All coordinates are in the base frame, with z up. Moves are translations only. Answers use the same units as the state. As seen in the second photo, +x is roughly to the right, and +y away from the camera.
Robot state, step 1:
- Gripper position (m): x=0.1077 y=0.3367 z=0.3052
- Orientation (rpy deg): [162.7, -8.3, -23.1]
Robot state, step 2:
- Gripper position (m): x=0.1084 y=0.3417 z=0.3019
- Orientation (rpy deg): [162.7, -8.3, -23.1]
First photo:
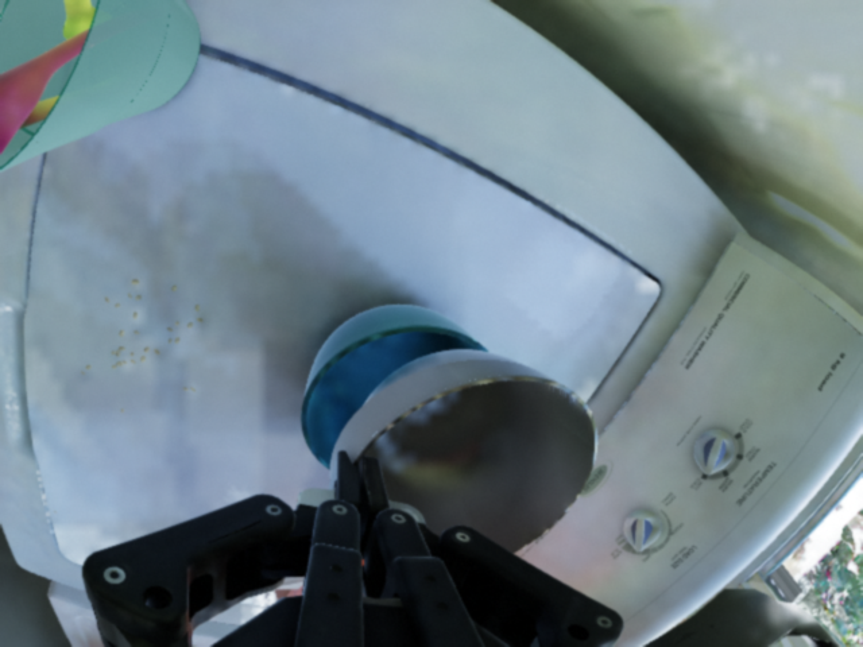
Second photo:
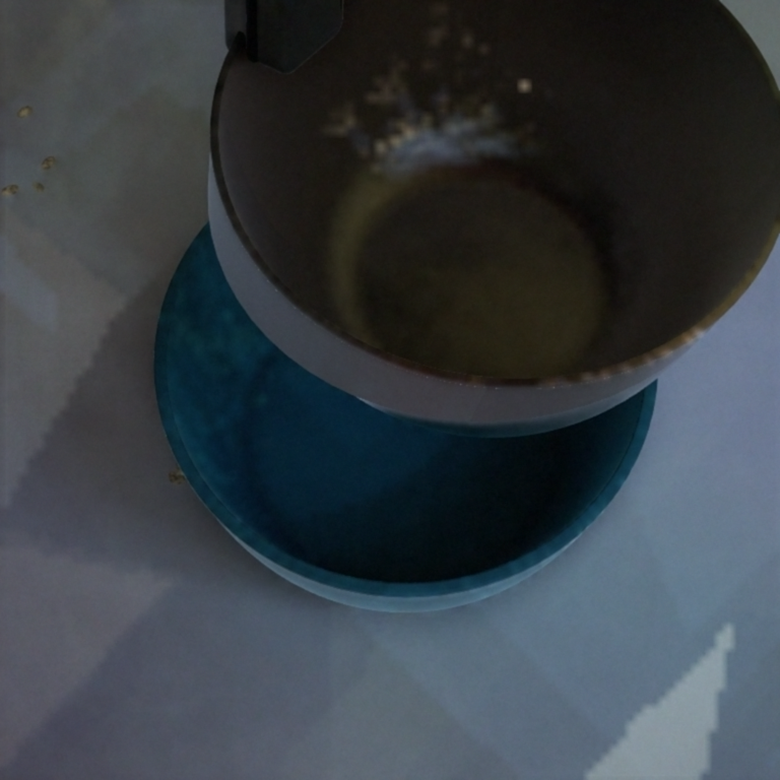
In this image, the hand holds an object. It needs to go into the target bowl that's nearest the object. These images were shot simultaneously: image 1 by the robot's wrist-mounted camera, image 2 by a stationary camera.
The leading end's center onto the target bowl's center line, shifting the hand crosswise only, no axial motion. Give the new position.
x=0.0943 y=0.3298 z=0.3019
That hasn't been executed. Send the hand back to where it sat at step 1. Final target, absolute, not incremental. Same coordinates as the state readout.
x=0.1077 y=0.3367 z=0.3052
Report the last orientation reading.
[162.7, -8.3, -23.1]
